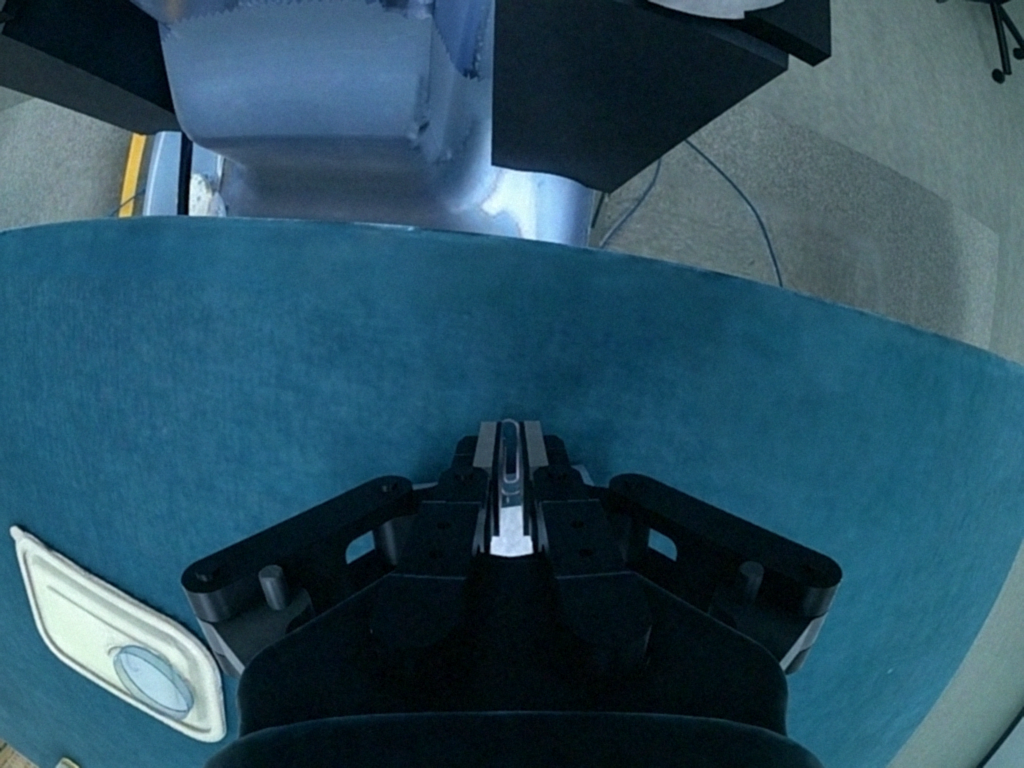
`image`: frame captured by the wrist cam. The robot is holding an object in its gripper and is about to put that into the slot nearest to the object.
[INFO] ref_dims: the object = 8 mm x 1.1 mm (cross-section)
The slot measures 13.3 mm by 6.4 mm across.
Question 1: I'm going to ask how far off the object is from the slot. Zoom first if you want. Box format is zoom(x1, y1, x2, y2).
zoom(420, 410, 560, 550)
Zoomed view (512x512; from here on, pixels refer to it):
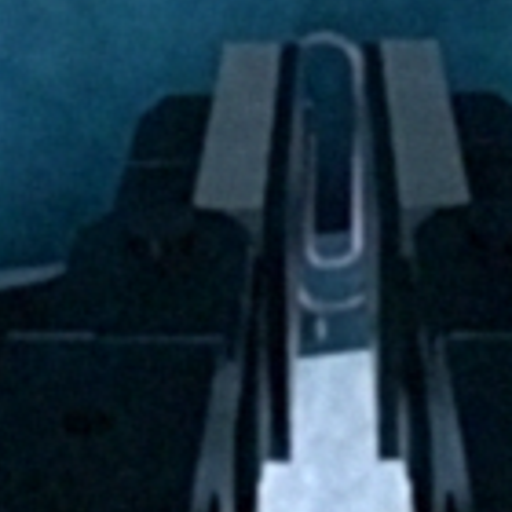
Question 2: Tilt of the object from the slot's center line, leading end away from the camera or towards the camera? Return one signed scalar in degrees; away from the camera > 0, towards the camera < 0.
-1
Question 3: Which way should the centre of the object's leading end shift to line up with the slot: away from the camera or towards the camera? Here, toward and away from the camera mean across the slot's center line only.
Away
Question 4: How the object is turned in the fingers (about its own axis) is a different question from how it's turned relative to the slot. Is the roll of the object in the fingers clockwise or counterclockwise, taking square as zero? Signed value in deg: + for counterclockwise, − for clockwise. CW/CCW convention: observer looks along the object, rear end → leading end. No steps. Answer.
7
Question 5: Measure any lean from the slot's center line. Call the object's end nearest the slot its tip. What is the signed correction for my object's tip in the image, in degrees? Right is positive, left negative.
6°
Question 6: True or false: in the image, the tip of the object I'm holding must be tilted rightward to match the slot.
True
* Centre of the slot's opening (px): (257, 335)
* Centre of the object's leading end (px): (333, 313)
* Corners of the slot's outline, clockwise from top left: (191, 329), (323, 313), (326, 341), (189, 357)
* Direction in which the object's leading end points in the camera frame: [0.01, 0.98, 0.18]
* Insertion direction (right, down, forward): [0.11, 0.97, 0.20]
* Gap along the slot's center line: 0.2 cm
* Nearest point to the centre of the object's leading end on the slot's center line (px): (254, 314)
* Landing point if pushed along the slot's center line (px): (336, 334)
